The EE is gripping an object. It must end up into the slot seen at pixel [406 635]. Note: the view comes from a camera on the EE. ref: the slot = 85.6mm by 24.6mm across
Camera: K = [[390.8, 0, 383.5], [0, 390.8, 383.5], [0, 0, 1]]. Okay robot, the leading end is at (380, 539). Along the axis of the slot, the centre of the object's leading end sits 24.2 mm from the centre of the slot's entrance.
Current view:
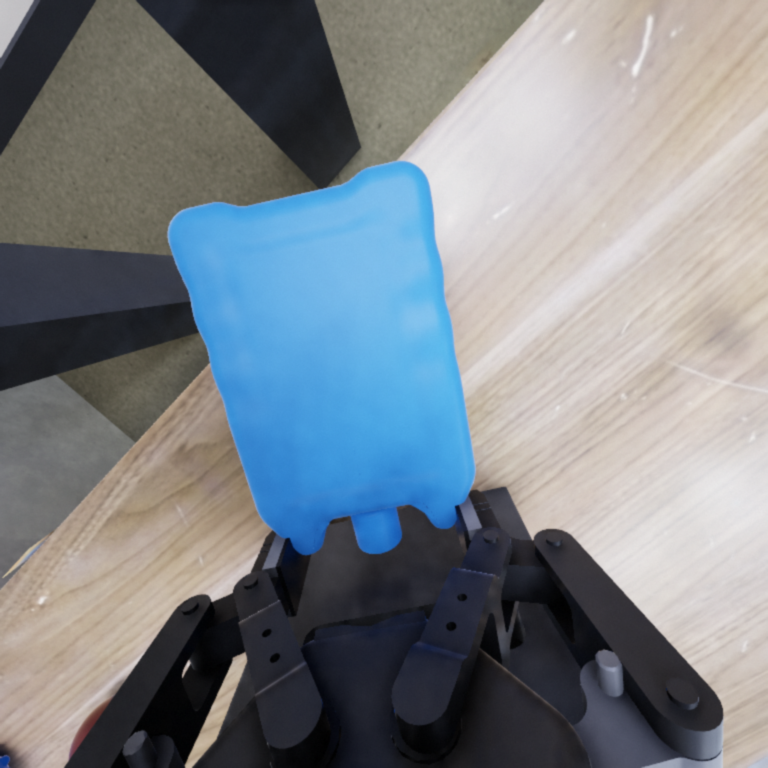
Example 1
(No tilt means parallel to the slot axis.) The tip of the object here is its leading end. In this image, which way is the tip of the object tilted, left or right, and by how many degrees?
Left, 4 degrees

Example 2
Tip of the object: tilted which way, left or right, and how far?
4° to the left

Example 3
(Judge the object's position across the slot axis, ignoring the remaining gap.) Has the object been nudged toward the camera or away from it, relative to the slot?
Away from it

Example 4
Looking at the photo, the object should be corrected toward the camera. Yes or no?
Yes

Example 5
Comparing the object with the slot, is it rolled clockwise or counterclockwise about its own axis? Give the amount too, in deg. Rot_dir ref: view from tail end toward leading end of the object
Counterclockwise, 3°

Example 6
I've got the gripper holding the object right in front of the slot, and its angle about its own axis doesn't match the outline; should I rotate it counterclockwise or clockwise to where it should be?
Rotate it 3° clockwise.
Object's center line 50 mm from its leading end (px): (354, 432)
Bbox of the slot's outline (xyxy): [295, 592, 524, 683]
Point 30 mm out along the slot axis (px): (385, 571)
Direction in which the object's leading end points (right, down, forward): [0.20, 0.95, 0.25]
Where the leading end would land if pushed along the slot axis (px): (395, 584)
